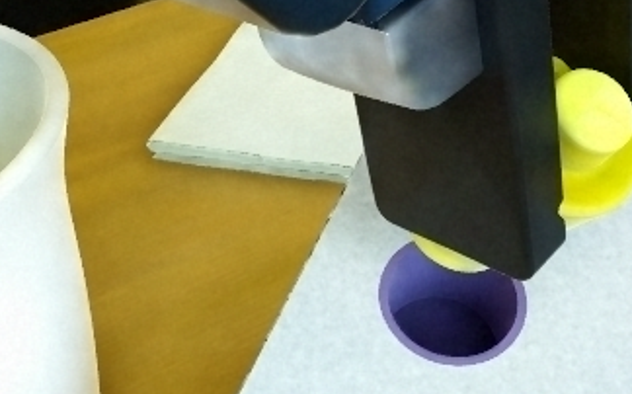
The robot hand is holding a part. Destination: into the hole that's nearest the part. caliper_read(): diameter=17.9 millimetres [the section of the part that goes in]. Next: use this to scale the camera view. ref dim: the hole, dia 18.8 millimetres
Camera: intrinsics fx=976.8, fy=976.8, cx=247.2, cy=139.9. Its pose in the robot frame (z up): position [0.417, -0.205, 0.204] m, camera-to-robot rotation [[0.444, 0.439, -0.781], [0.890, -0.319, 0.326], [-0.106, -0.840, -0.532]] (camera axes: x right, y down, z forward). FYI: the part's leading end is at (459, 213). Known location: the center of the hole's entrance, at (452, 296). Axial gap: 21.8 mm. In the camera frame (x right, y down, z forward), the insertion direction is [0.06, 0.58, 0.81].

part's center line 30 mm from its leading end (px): (586, 115)
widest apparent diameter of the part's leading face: 125 px
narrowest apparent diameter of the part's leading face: 104 px
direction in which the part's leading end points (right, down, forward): [-0.24, 0.40, 0.88]
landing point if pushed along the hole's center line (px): (442, 289)
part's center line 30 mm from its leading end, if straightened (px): (491, 64)
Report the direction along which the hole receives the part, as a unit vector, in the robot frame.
[-0.35, 0.14, -0.93]
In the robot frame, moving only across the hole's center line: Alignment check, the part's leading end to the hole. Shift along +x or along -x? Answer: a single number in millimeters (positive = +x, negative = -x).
2
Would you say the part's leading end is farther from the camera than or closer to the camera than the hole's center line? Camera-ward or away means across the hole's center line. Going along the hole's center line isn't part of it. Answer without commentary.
farther
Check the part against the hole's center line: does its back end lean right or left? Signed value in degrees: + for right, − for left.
20.1
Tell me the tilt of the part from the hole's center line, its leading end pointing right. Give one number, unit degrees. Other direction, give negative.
-20.1
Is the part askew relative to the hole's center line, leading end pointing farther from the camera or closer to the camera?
farther
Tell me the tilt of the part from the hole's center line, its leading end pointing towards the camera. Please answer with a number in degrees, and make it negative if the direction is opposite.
-5.3
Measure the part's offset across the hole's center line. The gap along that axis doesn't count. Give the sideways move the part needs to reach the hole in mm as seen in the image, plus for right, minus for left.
+2 mm
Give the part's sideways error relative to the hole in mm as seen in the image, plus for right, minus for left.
-2 mm
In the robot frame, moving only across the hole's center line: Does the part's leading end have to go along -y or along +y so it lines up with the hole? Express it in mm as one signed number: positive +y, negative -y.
1
